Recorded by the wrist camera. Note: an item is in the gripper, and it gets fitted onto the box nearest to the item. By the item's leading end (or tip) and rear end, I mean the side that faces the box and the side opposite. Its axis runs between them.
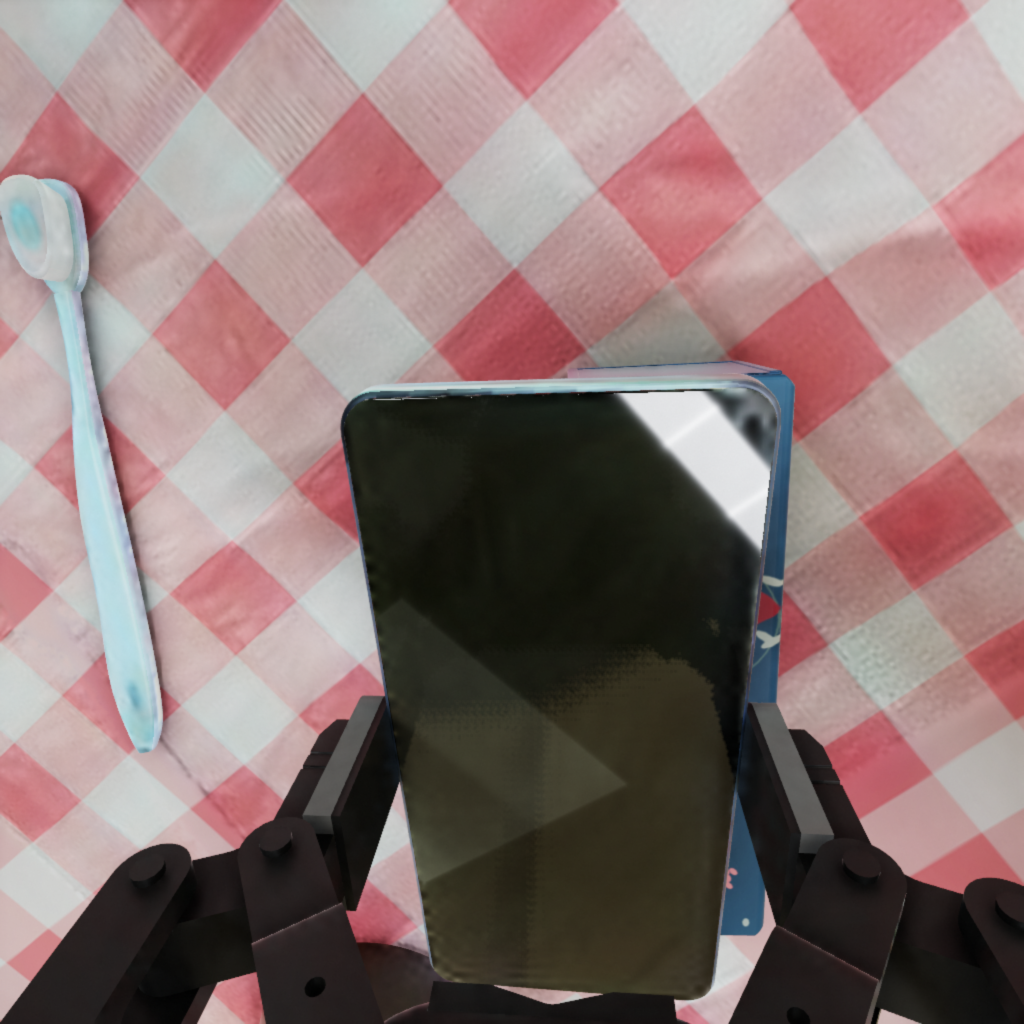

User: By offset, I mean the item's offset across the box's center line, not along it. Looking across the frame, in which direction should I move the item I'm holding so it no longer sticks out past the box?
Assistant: To the right.
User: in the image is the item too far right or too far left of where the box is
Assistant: too far left
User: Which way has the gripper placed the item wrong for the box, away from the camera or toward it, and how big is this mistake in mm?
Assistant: Toward the camera, 8.1 mm.
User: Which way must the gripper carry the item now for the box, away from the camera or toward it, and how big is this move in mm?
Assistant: Away from the camera, 8.1 mm.
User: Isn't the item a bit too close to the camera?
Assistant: Yes
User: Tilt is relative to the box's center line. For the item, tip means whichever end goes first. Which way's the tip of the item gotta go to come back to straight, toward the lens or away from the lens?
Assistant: Away
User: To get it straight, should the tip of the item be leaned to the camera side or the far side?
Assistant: Lean it 8° to the far side.
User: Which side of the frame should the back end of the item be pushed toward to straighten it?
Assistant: Right
